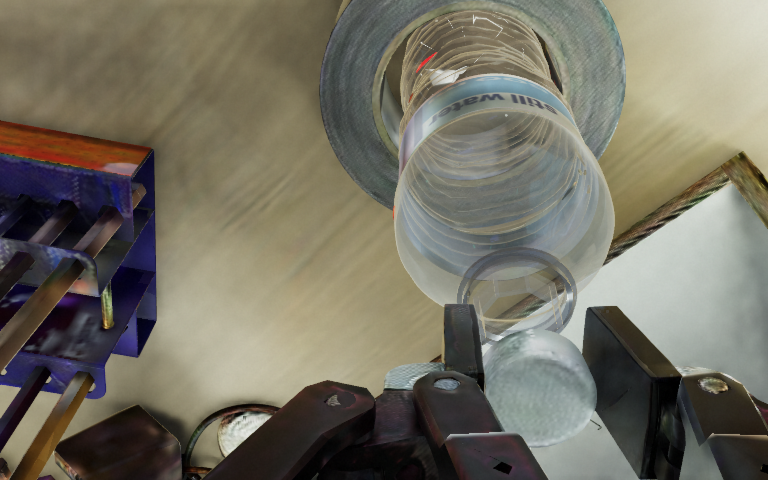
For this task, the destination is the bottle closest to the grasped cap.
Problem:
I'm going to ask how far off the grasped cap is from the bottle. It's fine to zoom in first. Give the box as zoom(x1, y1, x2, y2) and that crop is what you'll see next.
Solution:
zoom(400, 210, 640, 450)
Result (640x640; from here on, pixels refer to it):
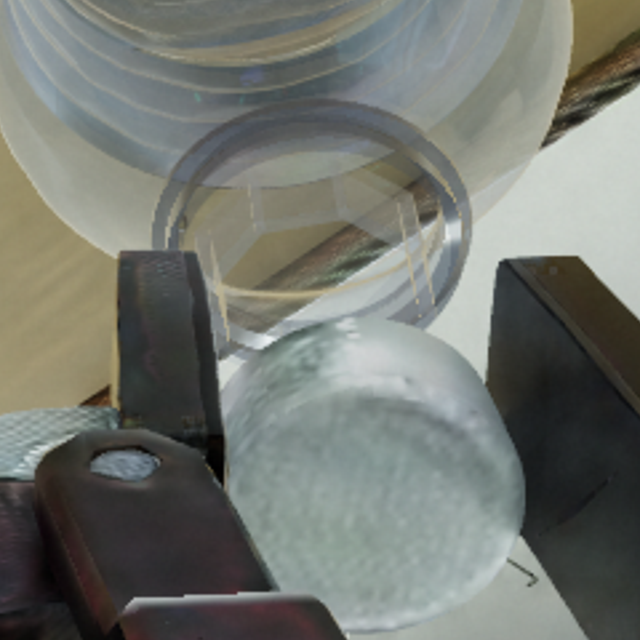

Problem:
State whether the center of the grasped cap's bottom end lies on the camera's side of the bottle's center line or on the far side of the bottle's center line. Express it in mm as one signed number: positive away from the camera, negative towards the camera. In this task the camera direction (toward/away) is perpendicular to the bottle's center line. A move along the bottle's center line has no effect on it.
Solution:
9

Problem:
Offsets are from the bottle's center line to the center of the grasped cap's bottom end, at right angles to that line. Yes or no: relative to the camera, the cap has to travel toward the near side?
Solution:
Yes

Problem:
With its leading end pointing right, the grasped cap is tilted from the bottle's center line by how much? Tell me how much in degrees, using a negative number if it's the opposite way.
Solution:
-5

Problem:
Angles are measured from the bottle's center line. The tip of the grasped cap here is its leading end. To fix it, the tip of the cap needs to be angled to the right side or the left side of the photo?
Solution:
It needs to be angled to the right side.

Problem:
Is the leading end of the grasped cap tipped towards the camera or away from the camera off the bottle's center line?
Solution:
Away

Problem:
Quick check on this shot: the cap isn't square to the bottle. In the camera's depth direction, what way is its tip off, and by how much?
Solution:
Away from the camera, 6°

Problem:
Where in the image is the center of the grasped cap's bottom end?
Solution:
(349, 443)

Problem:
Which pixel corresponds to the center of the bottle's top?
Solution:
(316, 302)

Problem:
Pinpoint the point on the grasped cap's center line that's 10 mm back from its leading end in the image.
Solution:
(372, 517)

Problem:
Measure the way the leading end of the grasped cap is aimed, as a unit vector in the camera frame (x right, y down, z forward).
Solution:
[0.00, -0.44, 0.90]

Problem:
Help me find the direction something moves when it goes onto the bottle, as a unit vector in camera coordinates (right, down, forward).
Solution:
[0.05, -0.54, 0.84]

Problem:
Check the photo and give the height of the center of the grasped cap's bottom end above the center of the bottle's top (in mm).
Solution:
8 mm

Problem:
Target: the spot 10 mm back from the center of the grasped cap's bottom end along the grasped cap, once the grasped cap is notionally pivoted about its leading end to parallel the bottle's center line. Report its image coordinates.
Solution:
(364, 528)

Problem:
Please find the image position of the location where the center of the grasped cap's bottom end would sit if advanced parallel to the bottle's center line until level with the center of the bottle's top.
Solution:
(338, 379)
